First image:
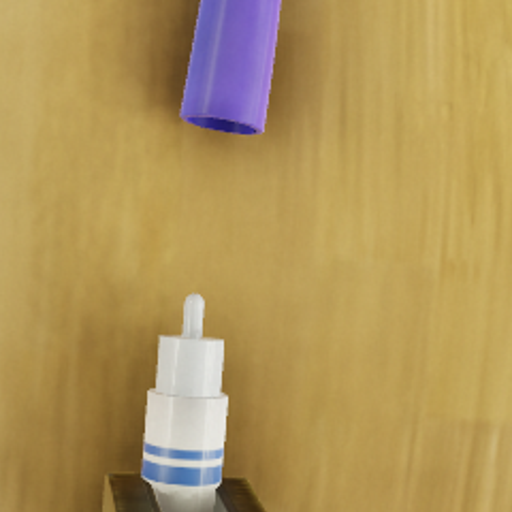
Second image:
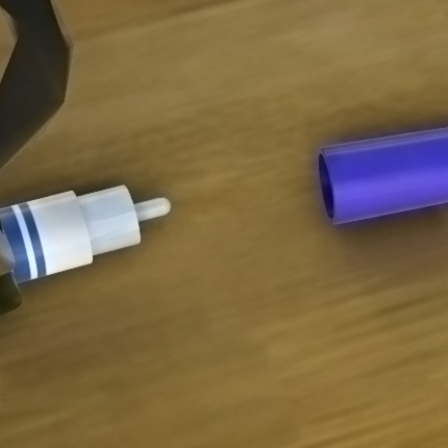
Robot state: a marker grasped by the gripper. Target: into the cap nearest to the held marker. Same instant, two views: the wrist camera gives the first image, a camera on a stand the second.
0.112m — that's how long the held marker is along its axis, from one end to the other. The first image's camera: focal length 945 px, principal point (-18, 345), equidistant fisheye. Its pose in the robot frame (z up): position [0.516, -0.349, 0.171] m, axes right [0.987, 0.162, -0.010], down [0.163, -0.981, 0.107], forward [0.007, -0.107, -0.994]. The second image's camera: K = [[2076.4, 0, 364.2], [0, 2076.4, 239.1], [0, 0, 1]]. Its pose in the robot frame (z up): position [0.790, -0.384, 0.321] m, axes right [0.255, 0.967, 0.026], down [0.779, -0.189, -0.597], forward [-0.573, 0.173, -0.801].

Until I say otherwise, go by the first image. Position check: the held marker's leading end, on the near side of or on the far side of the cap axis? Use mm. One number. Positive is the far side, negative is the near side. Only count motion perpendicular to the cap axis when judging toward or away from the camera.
-2.9
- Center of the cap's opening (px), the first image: (221, 125)
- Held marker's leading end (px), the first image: (195, 293)
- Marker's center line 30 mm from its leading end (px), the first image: (182, 464)
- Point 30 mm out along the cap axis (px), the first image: (191, 291)
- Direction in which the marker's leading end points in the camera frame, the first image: [0.05, -1.00, -0.08]
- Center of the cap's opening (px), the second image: (326, 185)
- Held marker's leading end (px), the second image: (170, 204)
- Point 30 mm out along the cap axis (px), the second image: (172, 213)
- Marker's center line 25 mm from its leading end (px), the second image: (41, 238)
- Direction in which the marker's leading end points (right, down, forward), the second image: [0.93, -0.26, 0.26]
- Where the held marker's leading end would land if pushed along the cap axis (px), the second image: (326, 176)
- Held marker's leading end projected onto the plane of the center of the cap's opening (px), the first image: (225, 123)
